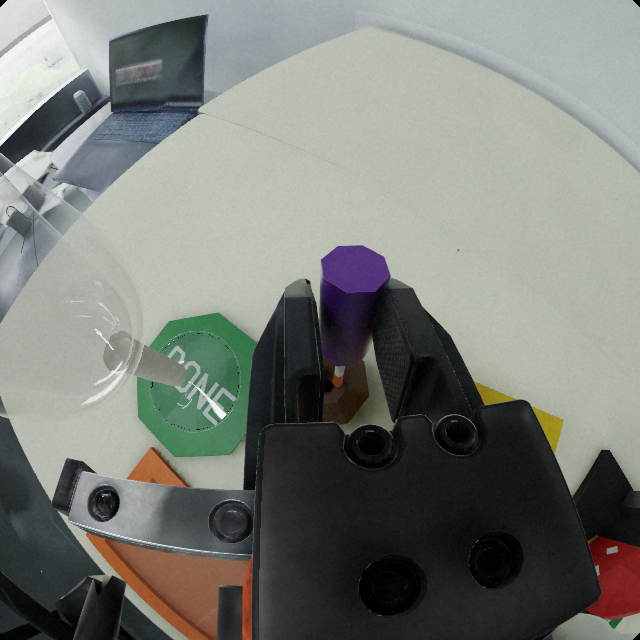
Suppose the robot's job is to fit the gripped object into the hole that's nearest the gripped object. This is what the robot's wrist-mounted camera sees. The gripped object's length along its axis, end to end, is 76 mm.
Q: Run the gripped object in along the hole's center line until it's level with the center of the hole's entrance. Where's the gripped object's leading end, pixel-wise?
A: (337, 384)

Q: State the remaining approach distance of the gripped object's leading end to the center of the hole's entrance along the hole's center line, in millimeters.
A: Hard to tell when looking along the axis: about 0 to 8 mm. A look from the side would settle it.

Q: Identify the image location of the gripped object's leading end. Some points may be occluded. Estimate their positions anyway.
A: (337, 383)

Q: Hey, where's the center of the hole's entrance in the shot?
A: (324, 380)

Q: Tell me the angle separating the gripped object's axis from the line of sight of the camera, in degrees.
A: 24

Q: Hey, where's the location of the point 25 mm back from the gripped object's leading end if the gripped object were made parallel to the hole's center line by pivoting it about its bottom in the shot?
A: (338, 375)

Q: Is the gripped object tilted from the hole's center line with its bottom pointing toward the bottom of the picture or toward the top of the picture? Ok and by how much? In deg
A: 16 deg down

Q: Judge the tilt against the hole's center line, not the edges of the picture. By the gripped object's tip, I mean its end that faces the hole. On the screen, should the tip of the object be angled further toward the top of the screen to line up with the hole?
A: Yes

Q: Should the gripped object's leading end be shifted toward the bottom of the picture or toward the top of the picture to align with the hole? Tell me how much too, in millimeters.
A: 1.8 mm up

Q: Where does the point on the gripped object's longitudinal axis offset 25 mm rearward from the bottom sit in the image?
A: (341, 358)

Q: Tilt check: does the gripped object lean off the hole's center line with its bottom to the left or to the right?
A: left

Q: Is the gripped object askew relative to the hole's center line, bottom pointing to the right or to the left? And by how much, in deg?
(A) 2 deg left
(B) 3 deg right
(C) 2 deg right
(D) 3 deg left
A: D
